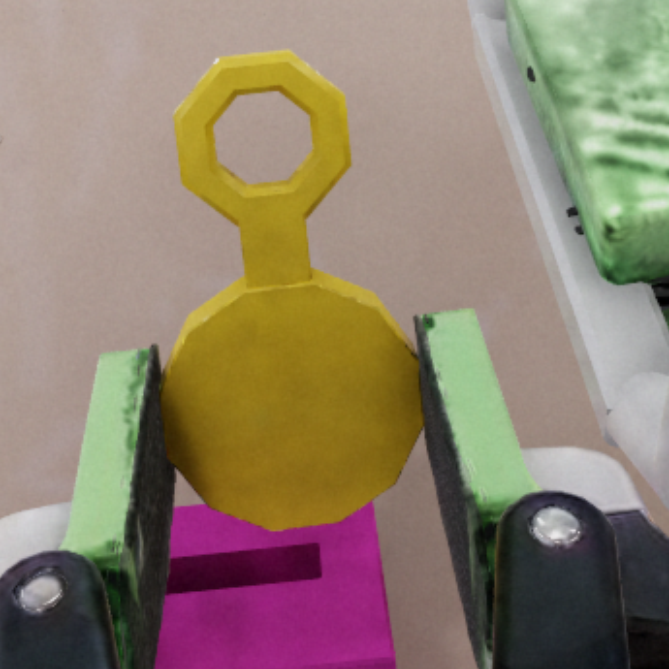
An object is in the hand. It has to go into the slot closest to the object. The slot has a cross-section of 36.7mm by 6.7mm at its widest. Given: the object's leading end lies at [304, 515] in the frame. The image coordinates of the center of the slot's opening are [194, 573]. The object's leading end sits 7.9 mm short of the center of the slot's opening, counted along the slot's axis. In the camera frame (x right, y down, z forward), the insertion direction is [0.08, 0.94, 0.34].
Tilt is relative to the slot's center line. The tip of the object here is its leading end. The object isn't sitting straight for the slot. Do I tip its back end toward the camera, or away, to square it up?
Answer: Toward
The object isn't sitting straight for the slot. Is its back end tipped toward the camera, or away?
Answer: Away
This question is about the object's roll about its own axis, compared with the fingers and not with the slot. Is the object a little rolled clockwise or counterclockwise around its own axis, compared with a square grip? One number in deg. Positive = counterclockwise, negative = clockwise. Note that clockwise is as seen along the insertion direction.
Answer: 0.9
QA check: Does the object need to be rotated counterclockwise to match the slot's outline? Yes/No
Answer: No
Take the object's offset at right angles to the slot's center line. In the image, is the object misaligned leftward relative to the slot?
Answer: No
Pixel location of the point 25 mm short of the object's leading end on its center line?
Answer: [286, 353]
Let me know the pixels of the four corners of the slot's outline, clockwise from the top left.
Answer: [71, 568], [319, 542], [322, 578], [64, 605]
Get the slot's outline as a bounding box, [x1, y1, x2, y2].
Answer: [64, 542, 322, 605]
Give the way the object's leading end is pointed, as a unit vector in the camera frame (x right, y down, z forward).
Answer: [0.10, 0.98, 0.17]
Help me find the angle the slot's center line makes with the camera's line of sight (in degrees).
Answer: 45.4
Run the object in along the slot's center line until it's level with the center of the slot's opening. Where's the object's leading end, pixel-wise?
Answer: [309, 558]
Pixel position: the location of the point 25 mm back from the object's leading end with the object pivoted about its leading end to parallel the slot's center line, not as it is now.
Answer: [289, 370]
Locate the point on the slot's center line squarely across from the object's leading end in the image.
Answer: [188, 530]
